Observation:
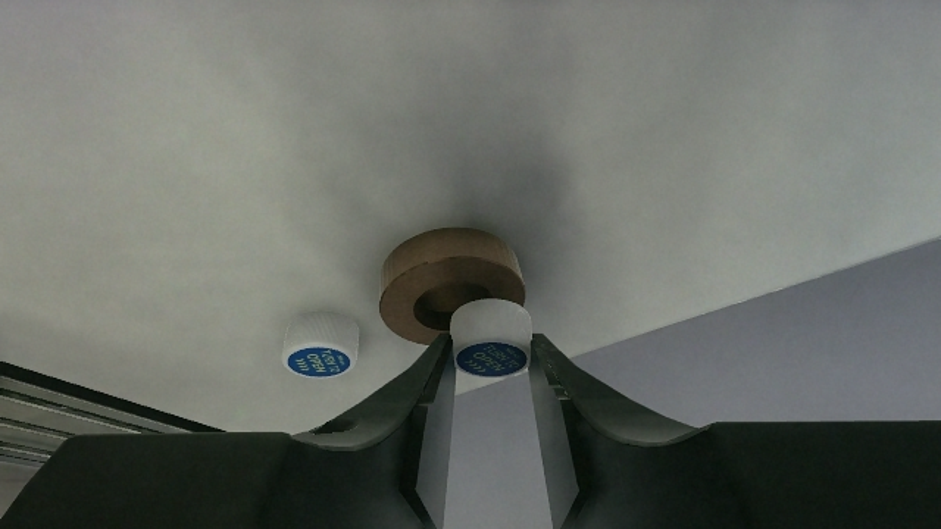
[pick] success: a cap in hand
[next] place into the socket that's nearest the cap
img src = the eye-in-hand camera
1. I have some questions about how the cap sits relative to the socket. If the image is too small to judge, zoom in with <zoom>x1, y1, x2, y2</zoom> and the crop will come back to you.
<zoom>370, 210, 610, 450</zoom>
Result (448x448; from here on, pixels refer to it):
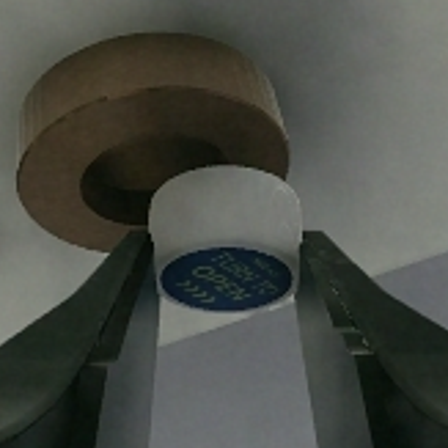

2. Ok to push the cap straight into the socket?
No. Tilt the cap's rear end 9° to the right, pivoting on its leading end. Shift the cap 12.8 mm to the left and 3.6 mm toward the viewer. Then slide it straight in.

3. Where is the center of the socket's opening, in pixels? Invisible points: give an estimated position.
[156, 183]

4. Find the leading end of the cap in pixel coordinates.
[224, 210]

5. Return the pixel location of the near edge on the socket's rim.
[146, 136]

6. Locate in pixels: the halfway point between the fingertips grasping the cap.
[224, 224]

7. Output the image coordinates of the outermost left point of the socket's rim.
[81, 196]

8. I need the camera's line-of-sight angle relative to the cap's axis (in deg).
57

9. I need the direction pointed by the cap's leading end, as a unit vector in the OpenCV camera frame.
[0.02, -0.74, 0.67]

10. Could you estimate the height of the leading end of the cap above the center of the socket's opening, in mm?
6.7

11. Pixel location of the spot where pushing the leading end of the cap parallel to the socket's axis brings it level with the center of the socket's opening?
[219, 183]

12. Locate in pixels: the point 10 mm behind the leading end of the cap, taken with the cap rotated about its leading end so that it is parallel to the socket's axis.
[233, 253]

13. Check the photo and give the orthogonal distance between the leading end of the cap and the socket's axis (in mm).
13.3
